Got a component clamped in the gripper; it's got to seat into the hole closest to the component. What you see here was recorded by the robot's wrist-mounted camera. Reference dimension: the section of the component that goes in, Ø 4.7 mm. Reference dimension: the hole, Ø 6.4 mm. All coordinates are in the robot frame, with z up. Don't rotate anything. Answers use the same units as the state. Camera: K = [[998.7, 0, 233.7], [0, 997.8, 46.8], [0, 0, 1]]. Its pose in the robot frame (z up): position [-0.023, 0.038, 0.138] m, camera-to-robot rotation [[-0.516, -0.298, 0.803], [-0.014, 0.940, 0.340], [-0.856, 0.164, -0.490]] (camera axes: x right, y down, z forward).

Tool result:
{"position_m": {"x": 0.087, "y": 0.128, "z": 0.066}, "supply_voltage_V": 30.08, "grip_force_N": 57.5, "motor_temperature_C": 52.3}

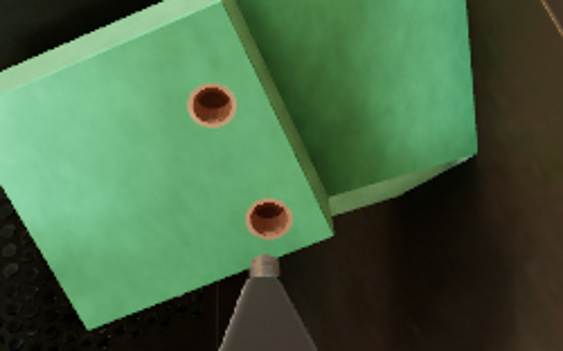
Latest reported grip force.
57.5 N
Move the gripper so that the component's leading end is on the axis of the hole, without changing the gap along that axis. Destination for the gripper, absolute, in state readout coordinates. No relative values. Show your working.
Now at {"x": 0.087, "y": 0.128, "z": 0.066}
Move by {"x": 0.000, "y": -0.002, "z": -0.001}
x: 0.087 + 0.000 = 0.087
y: 0.128 - 0.002 = 0.126
z: 0.066 - 0.001 = 0.065
Answer: {"x": 0.087, "y": 0.126, "z": 0.065}
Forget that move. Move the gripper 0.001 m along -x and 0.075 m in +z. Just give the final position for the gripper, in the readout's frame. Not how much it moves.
{"x": 0.086, "y": 0.128, "z": 0.141}
